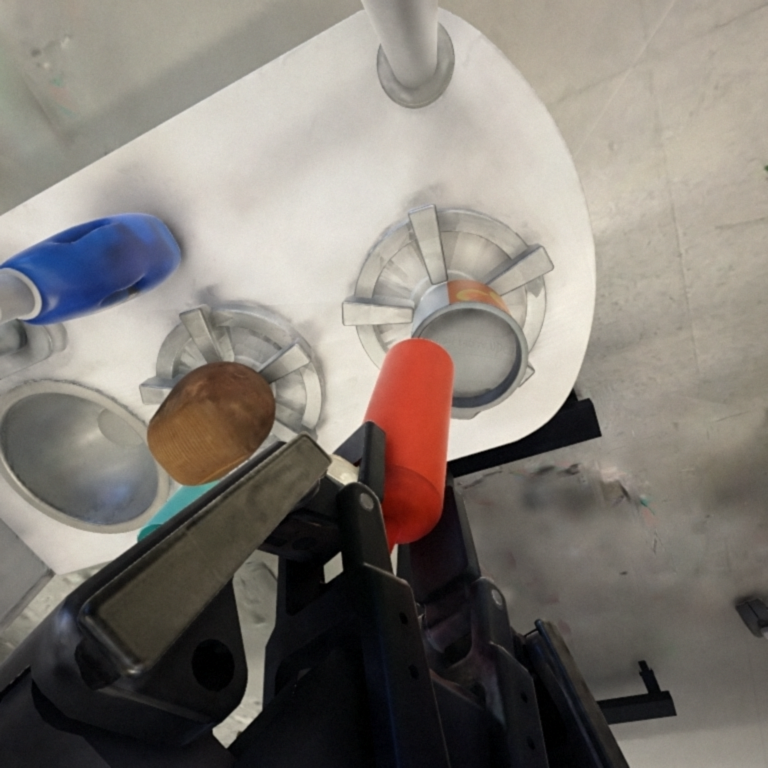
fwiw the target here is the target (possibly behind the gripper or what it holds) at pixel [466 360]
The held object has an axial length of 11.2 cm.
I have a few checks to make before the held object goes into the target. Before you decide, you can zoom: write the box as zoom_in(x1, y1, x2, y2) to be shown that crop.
zoom_in(160, 150, 620, 610)
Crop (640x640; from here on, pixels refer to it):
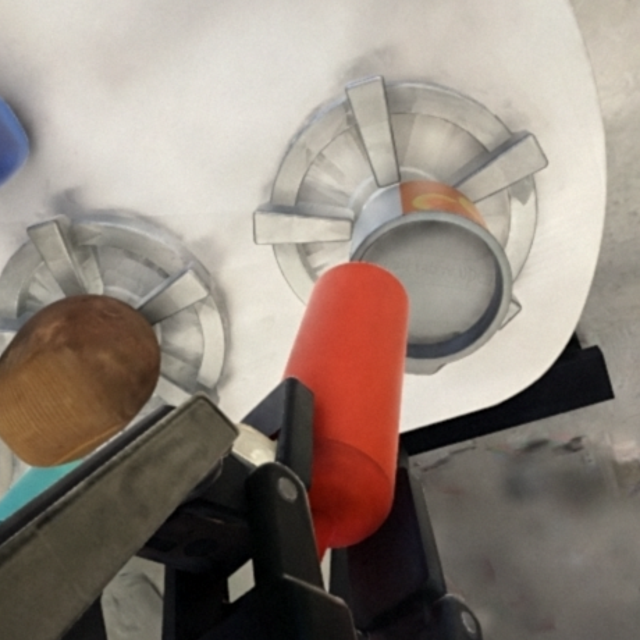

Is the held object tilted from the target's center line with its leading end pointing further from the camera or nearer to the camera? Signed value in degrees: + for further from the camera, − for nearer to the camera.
-8

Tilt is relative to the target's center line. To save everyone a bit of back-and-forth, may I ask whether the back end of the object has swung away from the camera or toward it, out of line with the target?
Away

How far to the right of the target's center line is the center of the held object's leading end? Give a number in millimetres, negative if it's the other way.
-24.6

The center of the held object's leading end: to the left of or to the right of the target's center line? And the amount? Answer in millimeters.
left, 24.6 mm

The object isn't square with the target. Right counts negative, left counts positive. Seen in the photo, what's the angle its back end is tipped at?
7°

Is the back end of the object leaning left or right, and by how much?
Left, 7°

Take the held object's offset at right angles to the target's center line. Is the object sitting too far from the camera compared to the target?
No
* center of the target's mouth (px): [426, 292]
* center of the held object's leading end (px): [359, 303]
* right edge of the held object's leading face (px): [409, 301]
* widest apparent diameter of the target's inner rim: 151 px
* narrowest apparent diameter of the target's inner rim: 136 px
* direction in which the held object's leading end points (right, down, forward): [0.18, -0.56, 0.81]
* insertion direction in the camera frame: [0.08, -0.44, 0.89]
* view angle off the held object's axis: 33°
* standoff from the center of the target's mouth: 31.1 mm
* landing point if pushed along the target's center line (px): [360, 270]
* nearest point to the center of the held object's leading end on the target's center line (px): [434, 327]
